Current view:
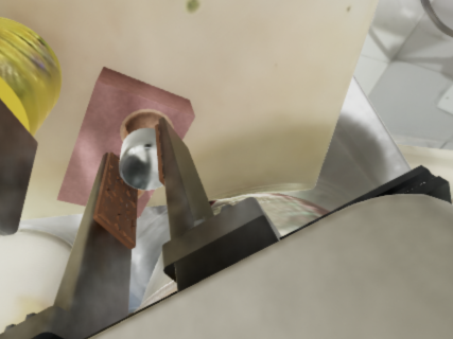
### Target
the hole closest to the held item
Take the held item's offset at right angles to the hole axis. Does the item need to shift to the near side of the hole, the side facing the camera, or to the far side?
near
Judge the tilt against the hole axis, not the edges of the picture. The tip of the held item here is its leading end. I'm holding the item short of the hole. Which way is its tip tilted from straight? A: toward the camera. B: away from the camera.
B
